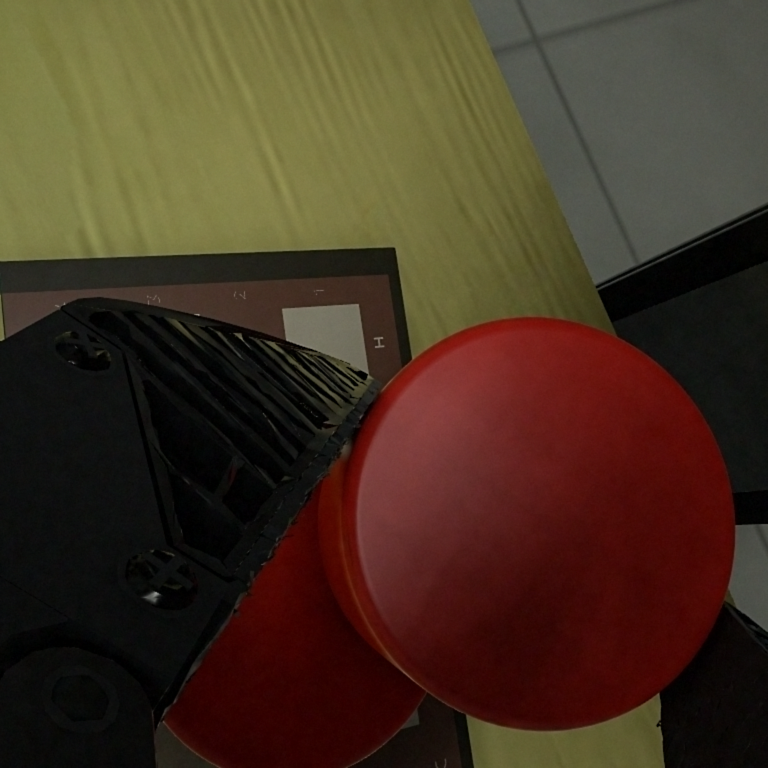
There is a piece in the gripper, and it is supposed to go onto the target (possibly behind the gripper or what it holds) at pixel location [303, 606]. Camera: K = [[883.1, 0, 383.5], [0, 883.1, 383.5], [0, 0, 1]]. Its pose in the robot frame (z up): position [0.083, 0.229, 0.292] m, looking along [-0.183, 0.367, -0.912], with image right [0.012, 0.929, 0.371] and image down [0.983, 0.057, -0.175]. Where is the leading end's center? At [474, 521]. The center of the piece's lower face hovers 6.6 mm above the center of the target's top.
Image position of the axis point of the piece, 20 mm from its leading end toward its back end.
[510, 518]
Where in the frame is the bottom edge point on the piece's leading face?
[472, 686]
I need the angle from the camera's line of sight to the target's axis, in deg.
17
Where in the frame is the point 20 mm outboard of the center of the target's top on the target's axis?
[343, 613]
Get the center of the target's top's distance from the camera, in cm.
14.9 cm
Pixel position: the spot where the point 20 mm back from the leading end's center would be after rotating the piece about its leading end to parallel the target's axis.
[536, 517]
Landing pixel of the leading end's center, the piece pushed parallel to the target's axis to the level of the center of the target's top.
[457, 522]
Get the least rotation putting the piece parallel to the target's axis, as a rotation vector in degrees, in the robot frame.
[-12, -1, 0]
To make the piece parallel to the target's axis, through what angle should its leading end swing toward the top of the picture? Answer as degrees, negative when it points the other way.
-1
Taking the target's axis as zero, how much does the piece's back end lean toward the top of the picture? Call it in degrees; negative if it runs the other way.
-1
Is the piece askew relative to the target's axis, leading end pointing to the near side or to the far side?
Far side
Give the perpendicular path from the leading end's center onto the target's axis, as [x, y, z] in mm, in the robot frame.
[13.4, -28.4, 0.0]
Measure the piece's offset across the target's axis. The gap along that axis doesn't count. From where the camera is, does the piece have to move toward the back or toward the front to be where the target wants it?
front
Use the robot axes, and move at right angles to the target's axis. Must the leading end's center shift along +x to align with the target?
Yes
